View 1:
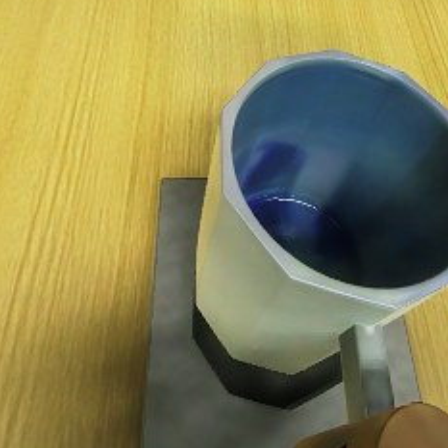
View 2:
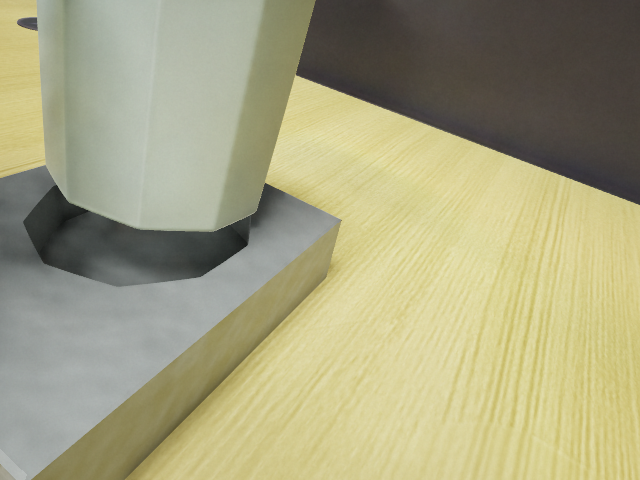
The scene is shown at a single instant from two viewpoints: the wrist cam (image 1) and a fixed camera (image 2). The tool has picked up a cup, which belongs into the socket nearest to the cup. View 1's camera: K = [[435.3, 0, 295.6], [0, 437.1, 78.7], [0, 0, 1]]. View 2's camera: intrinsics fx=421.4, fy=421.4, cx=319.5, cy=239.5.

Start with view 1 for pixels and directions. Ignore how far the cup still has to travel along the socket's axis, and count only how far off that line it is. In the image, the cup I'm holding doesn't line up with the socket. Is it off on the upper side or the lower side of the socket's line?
upper
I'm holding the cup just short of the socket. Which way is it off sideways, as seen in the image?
Left.
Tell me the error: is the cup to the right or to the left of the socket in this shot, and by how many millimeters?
To the left, 2.6 millimeters
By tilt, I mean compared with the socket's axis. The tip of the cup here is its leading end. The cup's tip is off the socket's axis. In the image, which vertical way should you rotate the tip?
Up
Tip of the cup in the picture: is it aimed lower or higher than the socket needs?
lower
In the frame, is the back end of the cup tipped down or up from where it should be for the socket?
up
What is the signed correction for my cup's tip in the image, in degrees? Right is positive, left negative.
3°
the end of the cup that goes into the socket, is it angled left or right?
left
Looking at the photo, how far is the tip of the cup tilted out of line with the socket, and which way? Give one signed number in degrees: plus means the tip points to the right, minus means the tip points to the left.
-3°
